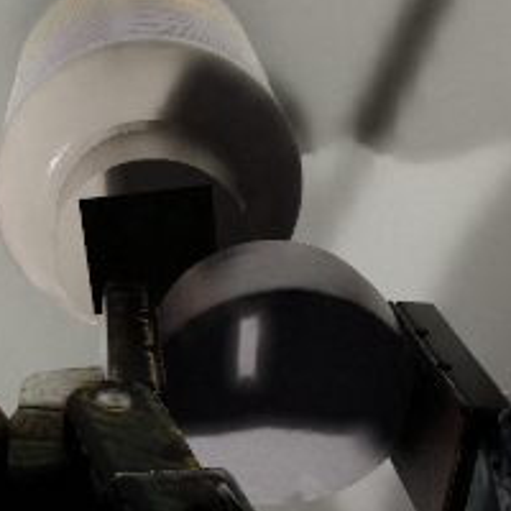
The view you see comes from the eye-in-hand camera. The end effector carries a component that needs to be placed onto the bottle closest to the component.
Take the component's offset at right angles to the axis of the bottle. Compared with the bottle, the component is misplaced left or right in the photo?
Right

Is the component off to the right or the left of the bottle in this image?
The right

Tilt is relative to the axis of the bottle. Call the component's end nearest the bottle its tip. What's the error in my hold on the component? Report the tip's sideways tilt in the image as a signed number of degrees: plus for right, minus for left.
2.4°

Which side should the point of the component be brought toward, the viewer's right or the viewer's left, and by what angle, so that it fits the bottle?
The viewer's left, 2.4°

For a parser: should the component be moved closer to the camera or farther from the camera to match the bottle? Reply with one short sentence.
It should be moved closer to the camera.
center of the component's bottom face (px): (267, 340)
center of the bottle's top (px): (151, 251)
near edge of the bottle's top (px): (131, 159)
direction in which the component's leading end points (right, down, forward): [0.06, -0.49, 0.87]
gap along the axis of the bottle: 7 mm
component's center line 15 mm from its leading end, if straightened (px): (281, 392)
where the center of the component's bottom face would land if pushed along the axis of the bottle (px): (260, 317)
